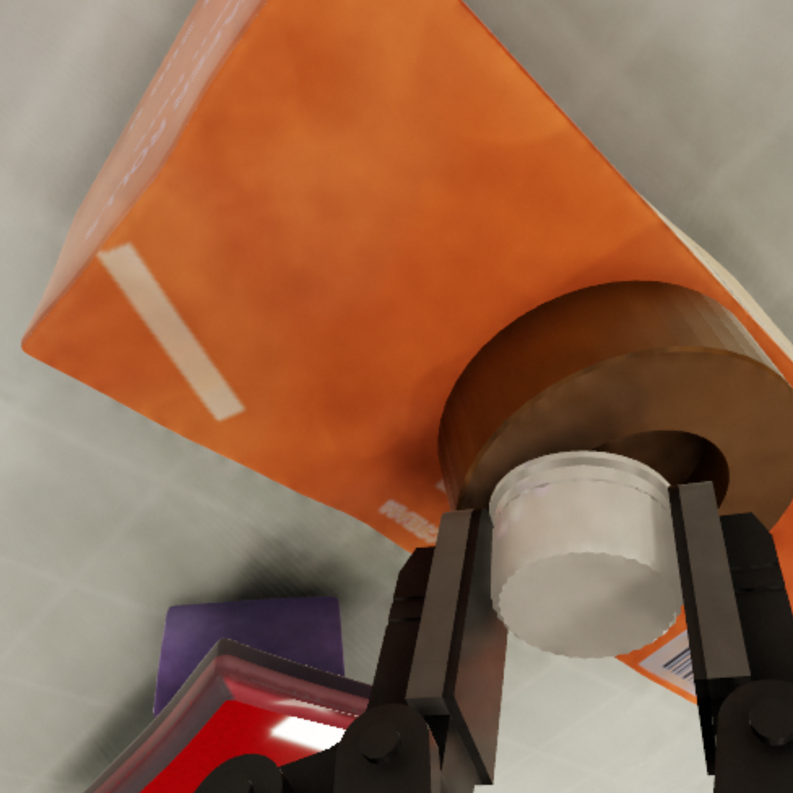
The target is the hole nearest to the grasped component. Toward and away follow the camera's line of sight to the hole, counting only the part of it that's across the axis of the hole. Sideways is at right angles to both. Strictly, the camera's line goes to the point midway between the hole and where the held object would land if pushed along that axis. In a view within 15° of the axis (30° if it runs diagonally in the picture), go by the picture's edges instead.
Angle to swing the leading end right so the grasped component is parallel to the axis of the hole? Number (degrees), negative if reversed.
-15
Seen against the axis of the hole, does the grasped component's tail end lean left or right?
left
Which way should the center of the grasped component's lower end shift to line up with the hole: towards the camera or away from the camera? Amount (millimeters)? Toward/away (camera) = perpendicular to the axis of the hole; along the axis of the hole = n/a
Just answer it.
away, 7.3 mm
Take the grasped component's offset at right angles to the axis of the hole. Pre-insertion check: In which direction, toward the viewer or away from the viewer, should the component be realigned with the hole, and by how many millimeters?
Away from the viewer, 7.3 mm
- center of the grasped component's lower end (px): (583, 516)
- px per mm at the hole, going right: 5.7
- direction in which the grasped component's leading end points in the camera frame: [0.08, -0.65, 0.75]
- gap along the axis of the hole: 4.9 mm
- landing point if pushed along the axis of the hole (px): (575, 496)
